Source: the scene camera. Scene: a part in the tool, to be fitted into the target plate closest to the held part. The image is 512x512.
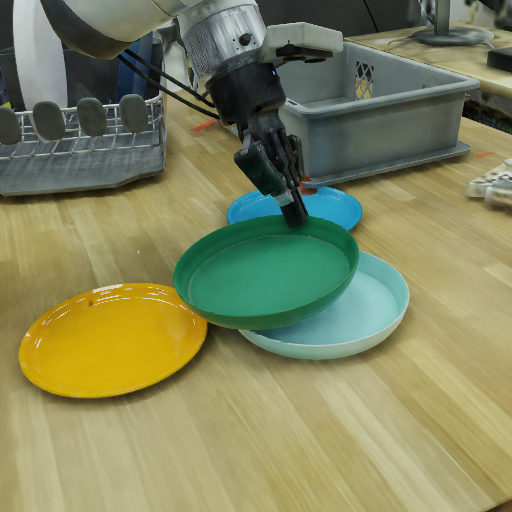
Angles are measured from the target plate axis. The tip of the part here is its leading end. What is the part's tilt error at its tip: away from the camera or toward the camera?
The tip is off by 2° away from the camera.
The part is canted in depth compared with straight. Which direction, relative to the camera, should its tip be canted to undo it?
Toward the camera
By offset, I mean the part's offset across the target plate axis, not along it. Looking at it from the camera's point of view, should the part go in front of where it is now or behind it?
front
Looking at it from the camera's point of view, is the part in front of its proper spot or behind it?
behind
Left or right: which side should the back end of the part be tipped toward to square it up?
Right
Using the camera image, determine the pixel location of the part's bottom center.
(268, 278)
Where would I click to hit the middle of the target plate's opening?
(314, 288)
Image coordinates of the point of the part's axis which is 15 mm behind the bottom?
(265, 265)
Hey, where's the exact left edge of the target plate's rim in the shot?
(224, 291)
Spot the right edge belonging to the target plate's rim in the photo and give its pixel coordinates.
(406, 285)
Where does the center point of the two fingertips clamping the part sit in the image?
(300, 223)
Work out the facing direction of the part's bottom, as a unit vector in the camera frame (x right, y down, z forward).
[0.16, 0.85, 0.51]
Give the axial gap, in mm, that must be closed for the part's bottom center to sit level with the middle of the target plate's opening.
11.0 mm
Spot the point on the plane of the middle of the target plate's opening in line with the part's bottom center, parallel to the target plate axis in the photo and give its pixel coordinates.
(268, 287)
